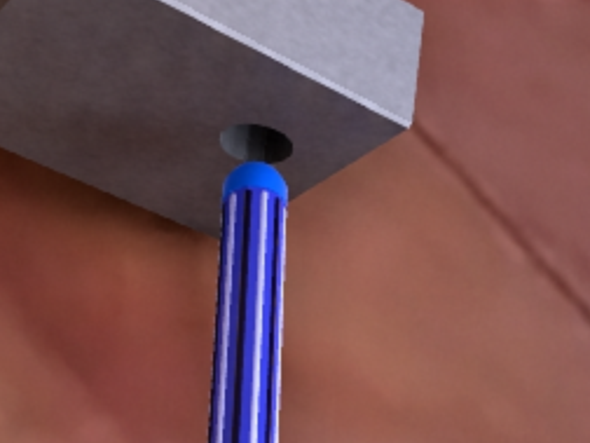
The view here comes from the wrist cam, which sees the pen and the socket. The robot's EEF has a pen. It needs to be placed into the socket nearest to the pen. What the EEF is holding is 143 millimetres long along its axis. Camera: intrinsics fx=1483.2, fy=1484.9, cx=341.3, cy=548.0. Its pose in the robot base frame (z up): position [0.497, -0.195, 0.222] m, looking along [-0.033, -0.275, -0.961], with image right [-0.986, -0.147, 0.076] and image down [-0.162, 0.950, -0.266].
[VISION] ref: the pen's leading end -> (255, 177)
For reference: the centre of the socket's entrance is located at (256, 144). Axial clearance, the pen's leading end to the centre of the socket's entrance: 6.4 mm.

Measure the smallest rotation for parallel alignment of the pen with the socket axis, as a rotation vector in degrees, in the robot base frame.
[-12, 0, -5]
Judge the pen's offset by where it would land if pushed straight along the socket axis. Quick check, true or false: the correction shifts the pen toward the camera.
False
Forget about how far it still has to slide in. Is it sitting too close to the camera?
Yes
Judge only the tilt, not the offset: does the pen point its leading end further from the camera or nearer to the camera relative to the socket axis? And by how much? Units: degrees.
further, 12°
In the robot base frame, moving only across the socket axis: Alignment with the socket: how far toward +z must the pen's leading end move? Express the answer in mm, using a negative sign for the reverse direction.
-4.2
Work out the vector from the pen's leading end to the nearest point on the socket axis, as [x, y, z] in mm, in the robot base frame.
[0.6, 0.0, -4.2]
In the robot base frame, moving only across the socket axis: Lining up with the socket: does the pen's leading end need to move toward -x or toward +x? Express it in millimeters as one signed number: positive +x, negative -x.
+0.6
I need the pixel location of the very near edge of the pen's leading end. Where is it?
(258, 155)
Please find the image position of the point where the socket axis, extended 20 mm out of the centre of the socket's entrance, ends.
(233, 310)
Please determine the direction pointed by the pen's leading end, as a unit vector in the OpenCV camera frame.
[0.01, -0.89, 0.46]
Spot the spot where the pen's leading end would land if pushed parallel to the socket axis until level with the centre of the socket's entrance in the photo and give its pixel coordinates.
(262, 124)
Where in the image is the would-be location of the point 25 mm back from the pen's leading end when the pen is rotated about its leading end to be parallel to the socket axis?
(225, 396)
